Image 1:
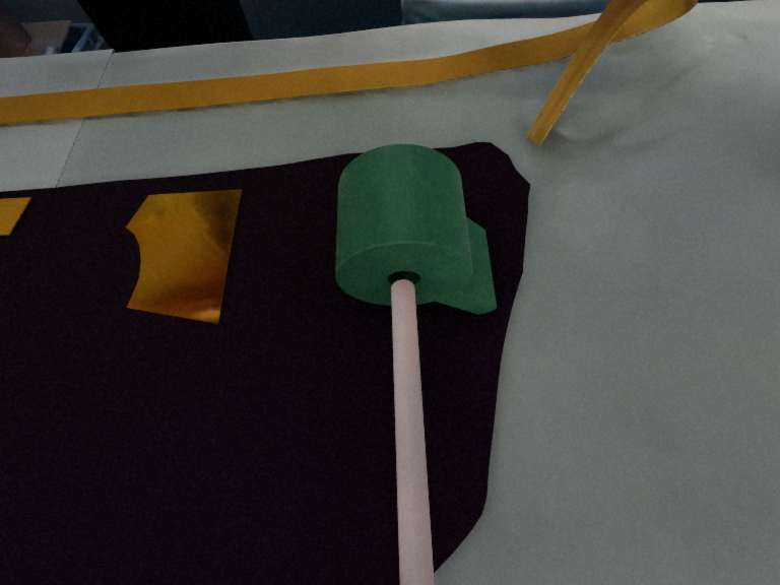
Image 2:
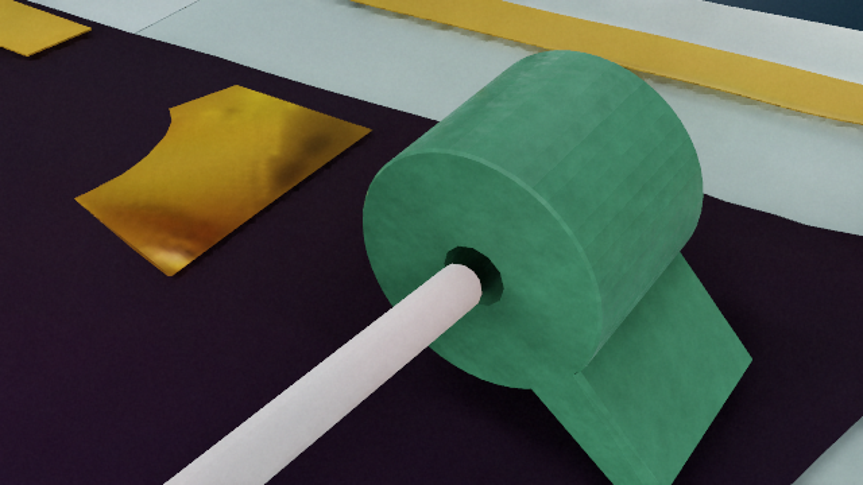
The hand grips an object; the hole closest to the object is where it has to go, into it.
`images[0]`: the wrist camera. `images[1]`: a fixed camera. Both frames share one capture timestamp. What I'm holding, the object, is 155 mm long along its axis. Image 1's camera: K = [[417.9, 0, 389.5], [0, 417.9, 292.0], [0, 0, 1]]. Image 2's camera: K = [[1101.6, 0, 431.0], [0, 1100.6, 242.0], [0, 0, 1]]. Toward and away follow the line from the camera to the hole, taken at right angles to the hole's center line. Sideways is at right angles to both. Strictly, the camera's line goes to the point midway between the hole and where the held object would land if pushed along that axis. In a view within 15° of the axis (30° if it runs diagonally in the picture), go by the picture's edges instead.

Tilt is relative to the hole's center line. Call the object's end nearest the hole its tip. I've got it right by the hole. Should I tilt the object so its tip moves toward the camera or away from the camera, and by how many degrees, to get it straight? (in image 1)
Tip toward the camera, 7.2°

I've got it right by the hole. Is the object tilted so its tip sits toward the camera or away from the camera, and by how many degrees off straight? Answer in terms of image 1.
Tip away from the camera, 7.2°
